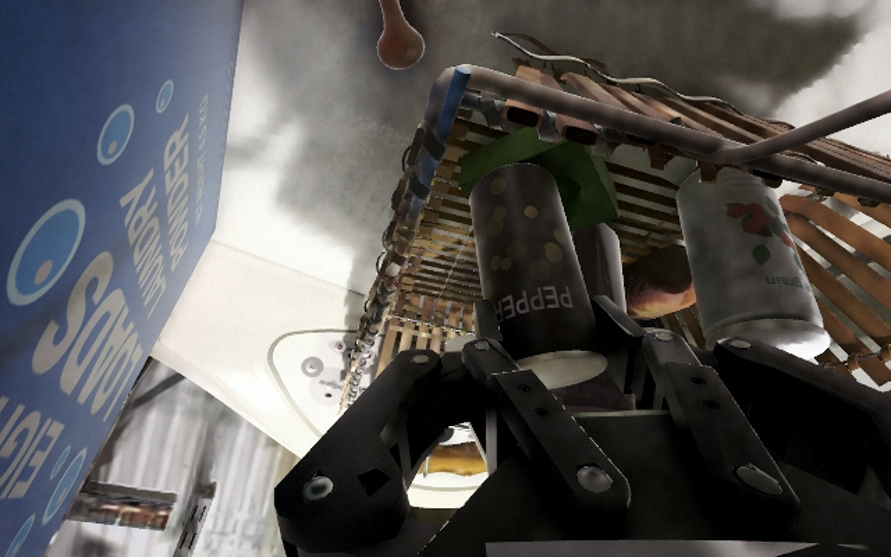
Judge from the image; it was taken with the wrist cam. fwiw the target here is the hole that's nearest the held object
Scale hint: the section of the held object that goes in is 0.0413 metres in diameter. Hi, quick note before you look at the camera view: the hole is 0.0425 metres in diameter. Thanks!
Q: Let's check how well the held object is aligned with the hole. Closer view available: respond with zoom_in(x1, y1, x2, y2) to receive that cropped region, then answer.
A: zoom_in(330, 100, 710, 480)
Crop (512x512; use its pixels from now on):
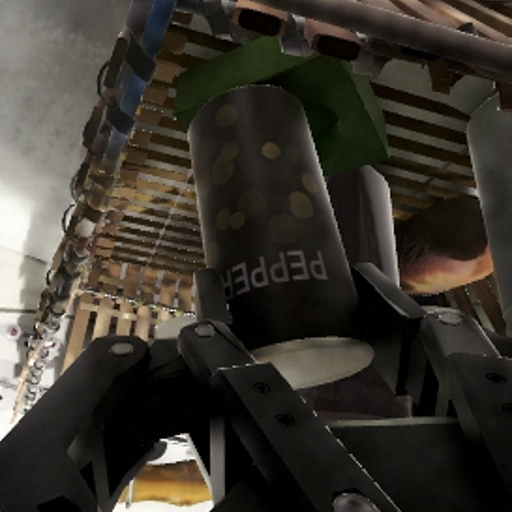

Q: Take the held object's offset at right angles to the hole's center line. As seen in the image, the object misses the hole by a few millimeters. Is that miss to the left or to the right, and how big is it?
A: To the left, 14.8 mm

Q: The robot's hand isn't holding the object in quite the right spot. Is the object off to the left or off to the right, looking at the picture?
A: It's off to the left.

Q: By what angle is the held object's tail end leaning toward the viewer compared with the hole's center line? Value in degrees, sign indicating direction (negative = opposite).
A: -3

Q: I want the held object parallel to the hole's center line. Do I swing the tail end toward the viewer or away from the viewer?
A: Toward

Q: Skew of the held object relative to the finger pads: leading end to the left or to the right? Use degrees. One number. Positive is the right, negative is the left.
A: -3

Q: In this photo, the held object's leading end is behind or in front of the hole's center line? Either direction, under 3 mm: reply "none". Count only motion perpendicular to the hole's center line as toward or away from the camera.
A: In front

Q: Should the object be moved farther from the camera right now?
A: Yes
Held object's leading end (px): (244, 123)
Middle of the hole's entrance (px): (285, 137)
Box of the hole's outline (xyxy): [229, 97, 343, 172]

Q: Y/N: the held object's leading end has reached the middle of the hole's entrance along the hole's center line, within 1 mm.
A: No
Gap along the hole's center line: 9.1 mm
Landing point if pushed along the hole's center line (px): (245, 105)
